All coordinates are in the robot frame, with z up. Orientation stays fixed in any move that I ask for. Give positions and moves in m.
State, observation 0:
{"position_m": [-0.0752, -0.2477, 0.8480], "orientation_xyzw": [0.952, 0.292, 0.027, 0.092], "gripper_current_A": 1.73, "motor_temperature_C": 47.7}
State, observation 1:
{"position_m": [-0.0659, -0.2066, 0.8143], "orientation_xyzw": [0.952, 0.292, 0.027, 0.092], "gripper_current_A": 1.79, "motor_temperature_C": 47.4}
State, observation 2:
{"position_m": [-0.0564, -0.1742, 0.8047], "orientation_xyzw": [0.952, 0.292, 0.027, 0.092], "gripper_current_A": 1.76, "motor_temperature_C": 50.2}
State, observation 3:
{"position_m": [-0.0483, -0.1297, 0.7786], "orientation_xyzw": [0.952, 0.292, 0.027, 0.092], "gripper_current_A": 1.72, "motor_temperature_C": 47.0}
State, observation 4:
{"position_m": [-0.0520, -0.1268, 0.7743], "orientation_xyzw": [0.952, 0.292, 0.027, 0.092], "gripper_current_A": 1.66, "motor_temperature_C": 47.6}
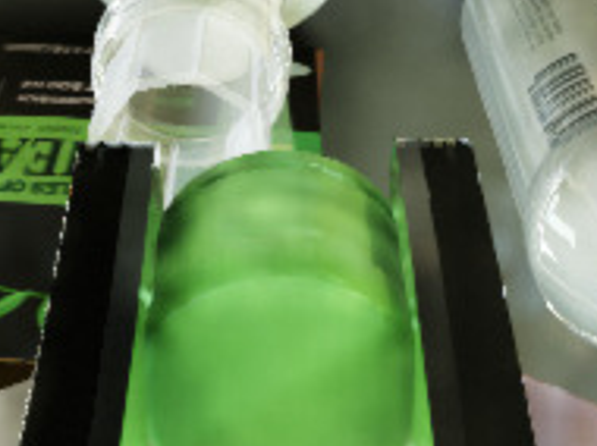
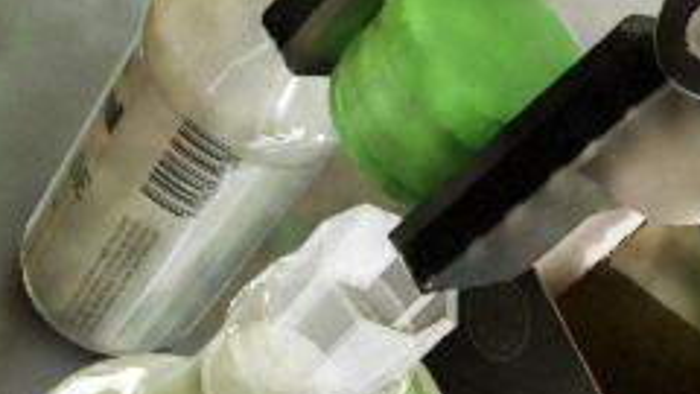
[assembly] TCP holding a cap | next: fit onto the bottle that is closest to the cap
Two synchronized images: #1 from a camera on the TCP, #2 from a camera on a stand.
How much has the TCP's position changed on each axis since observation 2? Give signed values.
[0.0044, 0.0474, -0.0304]

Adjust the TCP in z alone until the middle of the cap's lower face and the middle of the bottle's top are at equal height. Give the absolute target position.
[-0.0520, -0.1268, 0.7616]

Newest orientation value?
[0.952, 0.292, 0.027, 0.092]

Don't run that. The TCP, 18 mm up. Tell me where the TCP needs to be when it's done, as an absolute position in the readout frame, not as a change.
[-0.0520, -0.1268, 0.7923]
